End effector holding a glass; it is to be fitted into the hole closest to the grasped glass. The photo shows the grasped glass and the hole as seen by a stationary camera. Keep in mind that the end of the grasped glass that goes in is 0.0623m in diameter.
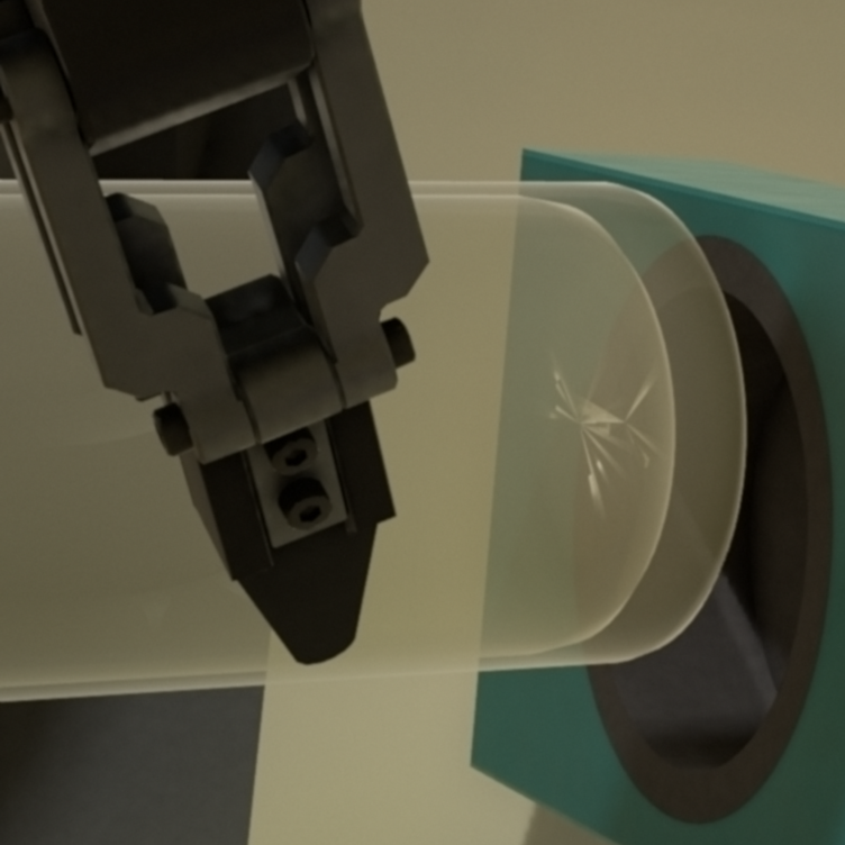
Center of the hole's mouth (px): [695, 529]
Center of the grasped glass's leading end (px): [632, 421]
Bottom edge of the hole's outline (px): [689, 771]
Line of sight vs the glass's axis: 59°
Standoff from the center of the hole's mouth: 7 mm
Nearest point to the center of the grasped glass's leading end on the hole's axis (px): [650, 528]
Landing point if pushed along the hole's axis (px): [677, 423]
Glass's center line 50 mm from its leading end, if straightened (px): [272, 409]

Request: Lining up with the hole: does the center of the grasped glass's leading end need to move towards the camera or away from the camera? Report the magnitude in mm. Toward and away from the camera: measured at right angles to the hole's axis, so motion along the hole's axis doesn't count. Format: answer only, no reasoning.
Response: Towards, 6 mm

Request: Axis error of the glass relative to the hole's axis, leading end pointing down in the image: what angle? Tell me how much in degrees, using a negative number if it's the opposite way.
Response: -3

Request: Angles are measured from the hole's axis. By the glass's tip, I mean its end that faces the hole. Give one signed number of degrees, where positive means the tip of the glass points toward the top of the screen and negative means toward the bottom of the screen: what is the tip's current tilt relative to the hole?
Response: 3

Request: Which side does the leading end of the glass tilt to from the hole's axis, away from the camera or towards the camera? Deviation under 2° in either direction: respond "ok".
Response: Away

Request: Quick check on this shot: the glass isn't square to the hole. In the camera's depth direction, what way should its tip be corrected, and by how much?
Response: Toward the camera, 6°

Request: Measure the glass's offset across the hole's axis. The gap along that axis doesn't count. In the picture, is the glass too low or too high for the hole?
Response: It's too high in the picture.

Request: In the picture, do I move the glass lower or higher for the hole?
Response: Move it lower in the picture.
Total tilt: 6°
